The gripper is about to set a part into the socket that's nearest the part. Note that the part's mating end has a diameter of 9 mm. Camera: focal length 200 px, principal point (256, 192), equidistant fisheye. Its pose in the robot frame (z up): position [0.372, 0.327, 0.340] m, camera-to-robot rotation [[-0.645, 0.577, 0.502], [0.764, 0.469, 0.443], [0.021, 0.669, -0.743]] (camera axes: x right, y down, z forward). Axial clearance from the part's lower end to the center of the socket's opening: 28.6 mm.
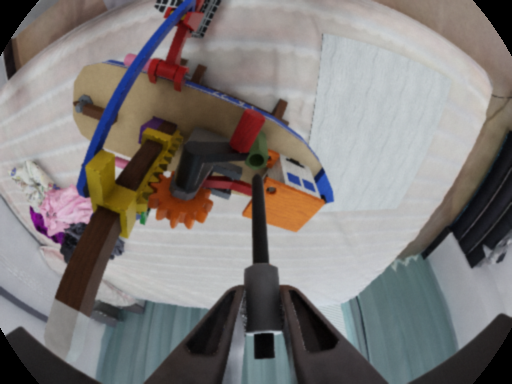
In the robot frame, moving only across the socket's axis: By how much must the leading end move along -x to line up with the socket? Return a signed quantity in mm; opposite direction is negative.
-3.4

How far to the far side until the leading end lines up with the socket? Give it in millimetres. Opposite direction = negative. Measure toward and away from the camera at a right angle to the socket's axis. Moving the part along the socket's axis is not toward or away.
4.6

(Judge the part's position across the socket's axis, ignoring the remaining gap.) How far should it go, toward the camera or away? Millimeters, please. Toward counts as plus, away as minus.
-4.6 mm

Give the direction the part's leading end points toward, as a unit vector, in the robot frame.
[0.00, 0.00, -1.00]

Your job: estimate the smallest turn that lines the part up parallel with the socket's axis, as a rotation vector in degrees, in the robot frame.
[0, 0, 0]

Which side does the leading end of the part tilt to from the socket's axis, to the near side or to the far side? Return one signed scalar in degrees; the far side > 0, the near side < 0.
0
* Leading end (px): (257, 175)
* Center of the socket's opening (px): (256, 160)
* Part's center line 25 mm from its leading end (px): (258, 196)
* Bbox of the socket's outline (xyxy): [249, 154, 264, 166]
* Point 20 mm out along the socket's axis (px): (257, 173)
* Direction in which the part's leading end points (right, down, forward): [-0.02, -0.67, 0.74]
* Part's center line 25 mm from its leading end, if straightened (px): (258, 196)
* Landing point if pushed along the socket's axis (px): (256, 156)
